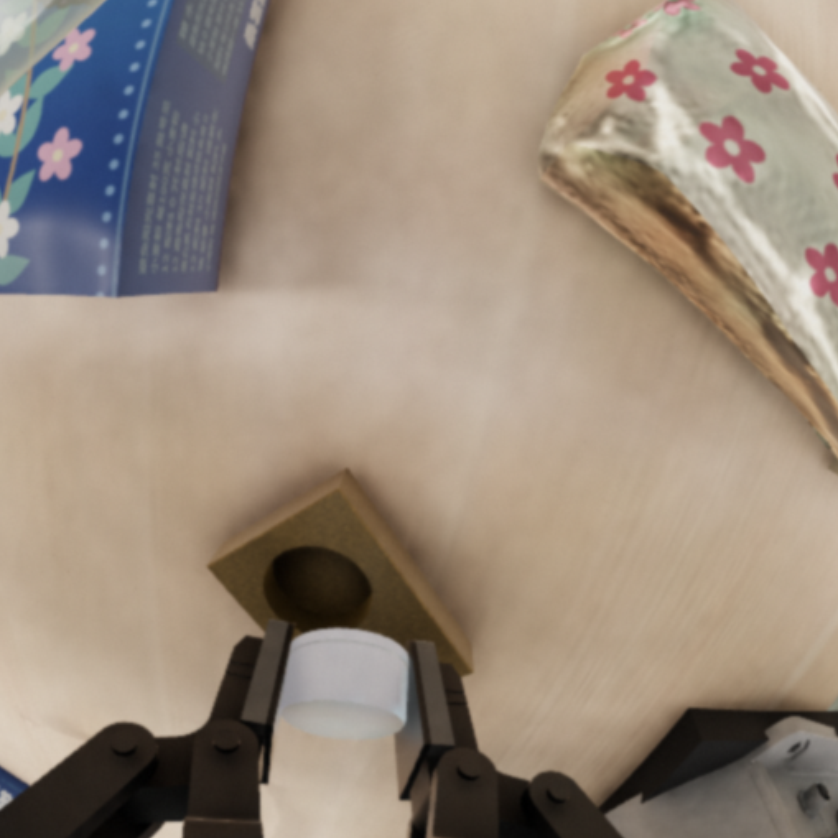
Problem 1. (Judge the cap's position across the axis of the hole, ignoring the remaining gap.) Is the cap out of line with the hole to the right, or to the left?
right

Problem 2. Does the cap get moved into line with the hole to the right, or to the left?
left

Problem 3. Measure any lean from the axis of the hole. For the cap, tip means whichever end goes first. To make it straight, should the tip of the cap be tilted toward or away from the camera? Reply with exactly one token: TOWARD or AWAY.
AWAY

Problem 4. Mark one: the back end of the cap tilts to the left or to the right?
right

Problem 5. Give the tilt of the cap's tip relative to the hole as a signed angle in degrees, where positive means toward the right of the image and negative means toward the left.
-7°
